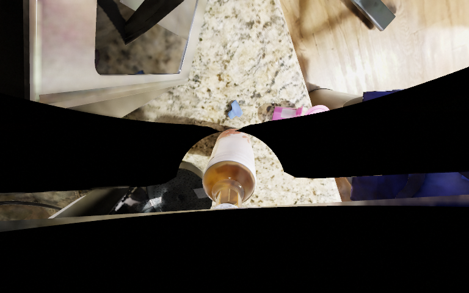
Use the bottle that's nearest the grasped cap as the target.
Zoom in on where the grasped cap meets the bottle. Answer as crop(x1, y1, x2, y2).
crop(180, 170, 280, 270)
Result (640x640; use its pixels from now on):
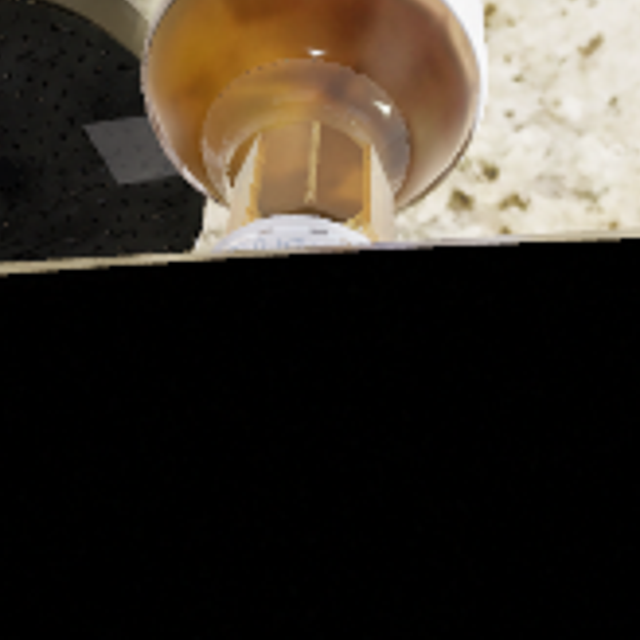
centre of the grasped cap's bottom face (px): (298, 314)
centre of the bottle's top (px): (306, 271)
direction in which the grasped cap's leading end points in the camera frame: [0.03, -0.26, 0.97]
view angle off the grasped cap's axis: 34 degrees
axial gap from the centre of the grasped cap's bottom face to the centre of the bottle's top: 15.5 mm
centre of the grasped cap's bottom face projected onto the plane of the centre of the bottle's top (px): (305, 245)
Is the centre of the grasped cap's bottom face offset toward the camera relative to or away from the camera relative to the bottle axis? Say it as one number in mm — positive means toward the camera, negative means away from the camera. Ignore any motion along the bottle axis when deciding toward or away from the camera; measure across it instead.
4.5
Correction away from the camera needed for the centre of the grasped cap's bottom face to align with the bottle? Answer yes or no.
yes
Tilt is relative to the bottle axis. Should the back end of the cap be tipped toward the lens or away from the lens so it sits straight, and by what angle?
Away from the lens, 4°
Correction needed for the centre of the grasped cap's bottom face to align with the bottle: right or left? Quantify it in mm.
0.5 mm right
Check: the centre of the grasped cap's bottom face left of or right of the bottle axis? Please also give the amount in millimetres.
0.5 mm left
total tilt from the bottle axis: 5 degrees
